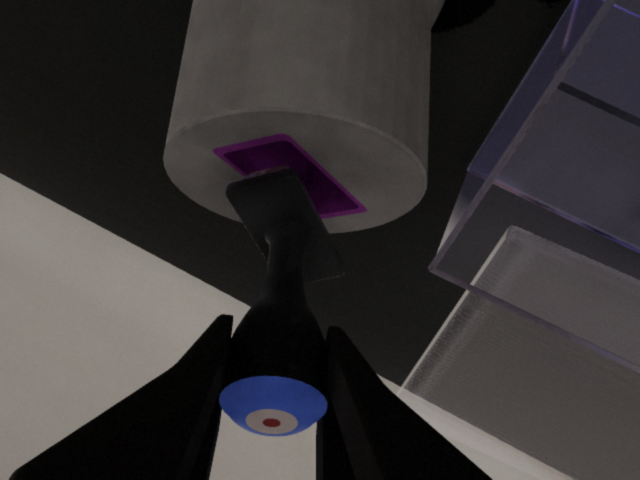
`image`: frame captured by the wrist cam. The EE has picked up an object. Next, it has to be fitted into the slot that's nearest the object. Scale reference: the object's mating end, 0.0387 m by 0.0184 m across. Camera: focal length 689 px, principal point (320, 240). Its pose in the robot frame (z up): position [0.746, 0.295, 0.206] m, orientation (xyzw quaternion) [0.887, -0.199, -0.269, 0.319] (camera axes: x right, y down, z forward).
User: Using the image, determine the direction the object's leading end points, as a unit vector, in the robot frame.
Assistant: [-0.25, 0.20, -0.95]

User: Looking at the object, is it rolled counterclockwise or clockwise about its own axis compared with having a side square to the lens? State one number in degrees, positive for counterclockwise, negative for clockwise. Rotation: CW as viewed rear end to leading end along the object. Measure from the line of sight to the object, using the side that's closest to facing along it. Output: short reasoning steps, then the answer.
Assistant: Across its leading end, its midline runs from (268, 218) to (312, 207)
Square to the camera, that would run from (266, 210) to (313, 215)
So it's rolled about 25° counterclockwise
So: +25

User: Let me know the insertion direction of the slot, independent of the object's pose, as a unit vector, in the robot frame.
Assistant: [0.00, 0.44, -0.90]

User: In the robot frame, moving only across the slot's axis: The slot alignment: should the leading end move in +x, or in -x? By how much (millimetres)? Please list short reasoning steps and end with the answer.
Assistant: Move right ≈ 0.4 mm, along [0.72, -0.62, -0.31]
Move away from the camera ≈ -3.6 mm, along [-0.69, -0.65, -0.32]
x: 0.4 × 0.72 + -3.6 × -0.69 = 2.8 mm
So: 2.8 mm +x

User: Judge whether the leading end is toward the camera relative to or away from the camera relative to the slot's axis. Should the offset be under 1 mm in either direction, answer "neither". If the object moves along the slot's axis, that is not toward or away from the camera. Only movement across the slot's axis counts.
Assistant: Away

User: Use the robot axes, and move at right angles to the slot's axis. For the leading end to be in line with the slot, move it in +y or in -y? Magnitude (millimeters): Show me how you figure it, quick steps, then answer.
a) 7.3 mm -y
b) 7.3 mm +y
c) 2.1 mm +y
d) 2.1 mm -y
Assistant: Move right ≈ 0.4 mm, along [0.72, -0.62, -0.31]
Move away from the camera ≈ -3.6 mm, along [-0.69, -0.65, -0.32]
y: 0.4 × -0.62 + -3.6 × -0.65 = 2.1 mm
So: c

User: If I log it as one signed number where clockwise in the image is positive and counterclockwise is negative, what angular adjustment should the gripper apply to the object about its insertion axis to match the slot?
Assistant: -8°

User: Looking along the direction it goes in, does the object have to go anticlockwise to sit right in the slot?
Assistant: Yes

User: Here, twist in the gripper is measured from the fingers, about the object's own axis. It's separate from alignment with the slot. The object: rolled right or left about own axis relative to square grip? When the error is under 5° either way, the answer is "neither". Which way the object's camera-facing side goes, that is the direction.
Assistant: Left

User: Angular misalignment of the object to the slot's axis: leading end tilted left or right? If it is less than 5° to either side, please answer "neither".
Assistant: neither

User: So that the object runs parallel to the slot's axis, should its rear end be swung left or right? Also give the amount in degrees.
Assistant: 1° left

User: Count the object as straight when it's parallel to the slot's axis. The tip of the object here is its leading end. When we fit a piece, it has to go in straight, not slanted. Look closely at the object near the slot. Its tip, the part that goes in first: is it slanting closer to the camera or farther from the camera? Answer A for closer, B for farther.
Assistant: B

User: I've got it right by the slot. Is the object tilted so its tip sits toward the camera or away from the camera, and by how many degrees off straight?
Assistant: Tip away from the camera, 20°

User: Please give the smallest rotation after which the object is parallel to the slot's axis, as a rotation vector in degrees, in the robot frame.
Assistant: [14, -13, -6]
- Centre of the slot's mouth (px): (295, 182)
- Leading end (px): (290, 213)
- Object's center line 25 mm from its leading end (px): (283, 287)
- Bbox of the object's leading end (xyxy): [242, 161, 333, 257]
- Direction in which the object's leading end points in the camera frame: [0.04, -0.74, 0.67]
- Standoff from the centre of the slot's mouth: 7.2 mm
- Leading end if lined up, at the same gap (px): (292, 207)
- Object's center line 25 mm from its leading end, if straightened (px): (280, 303)
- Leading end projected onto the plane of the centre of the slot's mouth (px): (293, 188)
